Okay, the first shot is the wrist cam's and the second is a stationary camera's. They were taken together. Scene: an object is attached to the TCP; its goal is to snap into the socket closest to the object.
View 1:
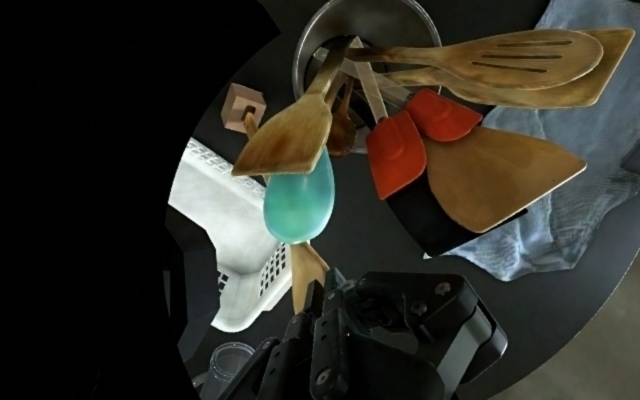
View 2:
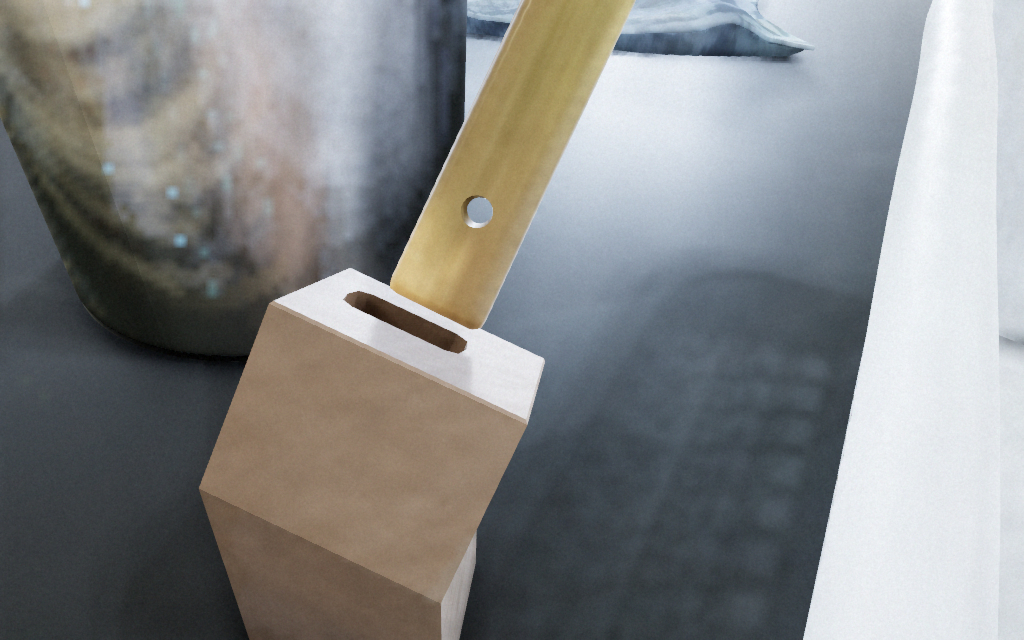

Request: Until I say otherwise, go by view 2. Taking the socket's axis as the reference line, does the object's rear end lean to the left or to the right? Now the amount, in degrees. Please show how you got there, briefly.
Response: Leading end at [433, 310]
50 mm back along its center line: [554, 49]
If it were straight, that would be at [548, 46]
The difference has a component of 6.9 px to the right
At about 5.97 px/mm, that's 6.9 / 5.97 = 1.2 mm
Its rear end leans asin(1.2 / 50) = 1° that way, so its leading end points to the left
Final answer: right, 1°
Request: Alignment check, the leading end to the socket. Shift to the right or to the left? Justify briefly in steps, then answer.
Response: Leading end at [433, 310], socket at [407, 321]
Gap along the axis ≈ 4.2 mm
Pushed straight in, it lands at [424, 330]
Its miss has a component of 19.8 px to the right
Scale that way ≈ 5.45 px/mm
Offset = 19.8 / 5.45 = 3.6 mm
Final answer: left
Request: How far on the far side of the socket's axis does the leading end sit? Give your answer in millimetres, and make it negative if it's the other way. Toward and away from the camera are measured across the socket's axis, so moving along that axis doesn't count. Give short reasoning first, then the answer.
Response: View 2: leading end at [433, 310], socket at [407, 321]
View 1: leading end at [247, 118], socket at [248, 114]
Let g be the gap along the axis, d the offset away from view 2's camera, and s the offset to the right in view 2
s ≈ 3.6 mm
In view 2 it looks 3.7 mm out along the axis: 0.96 g + 0.28 d = 3.7
In view 1 it looks -3.1 mm across the axis (right is positive): 0.84 d - 0.54 s = -3.1
Solving: g = 4.3 mm, d = -1.4 mm
Final answer: -1.4
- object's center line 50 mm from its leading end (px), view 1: [256, 141]
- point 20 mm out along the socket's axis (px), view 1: [251, 122]
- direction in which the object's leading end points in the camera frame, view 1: [-0.35, -0.70, 0.62]
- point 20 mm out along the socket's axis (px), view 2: [449, 222]
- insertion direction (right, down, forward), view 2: [-0.41, 0.88, 0.23]
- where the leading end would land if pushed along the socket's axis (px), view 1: [246, 116]
